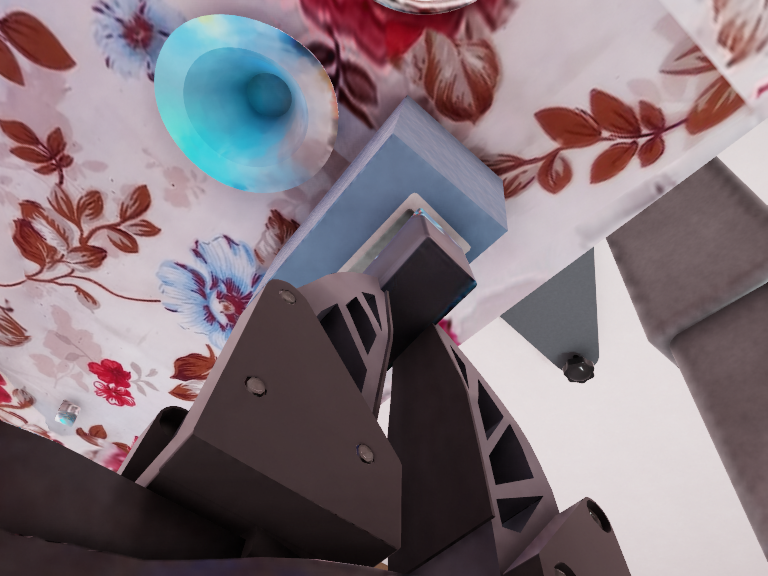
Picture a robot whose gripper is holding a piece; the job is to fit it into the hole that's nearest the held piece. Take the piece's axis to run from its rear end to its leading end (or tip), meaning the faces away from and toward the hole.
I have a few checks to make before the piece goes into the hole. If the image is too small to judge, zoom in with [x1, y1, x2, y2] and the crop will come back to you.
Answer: [280, 140, 550, 410]
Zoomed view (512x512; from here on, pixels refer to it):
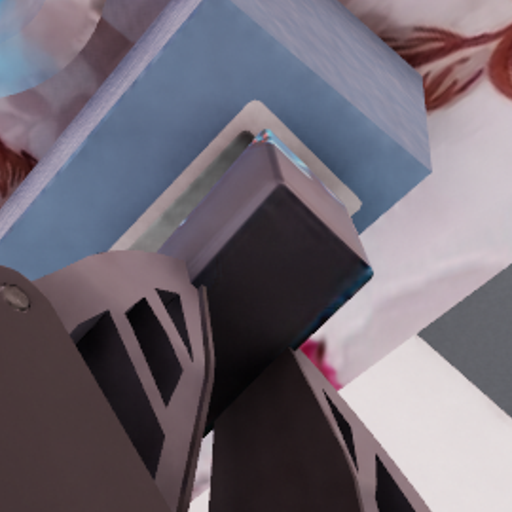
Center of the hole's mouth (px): (205, 254)
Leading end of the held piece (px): (219, 262)
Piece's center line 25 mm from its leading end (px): (227, 336)
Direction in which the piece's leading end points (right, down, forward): [-0.02, -0.42, 0.91]
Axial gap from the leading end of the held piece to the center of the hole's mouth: 0.0093 m
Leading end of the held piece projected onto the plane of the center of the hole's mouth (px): (226, 231)
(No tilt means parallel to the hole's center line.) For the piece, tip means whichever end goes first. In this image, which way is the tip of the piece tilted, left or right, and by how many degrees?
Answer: Left, 7 degrees
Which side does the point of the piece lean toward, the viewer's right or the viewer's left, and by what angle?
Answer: The viewer's left, 7°
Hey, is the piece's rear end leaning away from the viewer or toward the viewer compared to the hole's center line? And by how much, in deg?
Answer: Toward, 12°
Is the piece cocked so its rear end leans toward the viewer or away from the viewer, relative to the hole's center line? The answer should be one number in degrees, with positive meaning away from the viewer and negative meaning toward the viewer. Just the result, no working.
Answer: -12
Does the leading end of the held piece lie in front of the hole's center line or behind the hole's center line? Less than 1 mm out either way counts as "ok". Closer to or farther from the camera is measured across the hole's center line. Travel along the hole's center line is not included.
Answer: In front
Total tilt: 14°
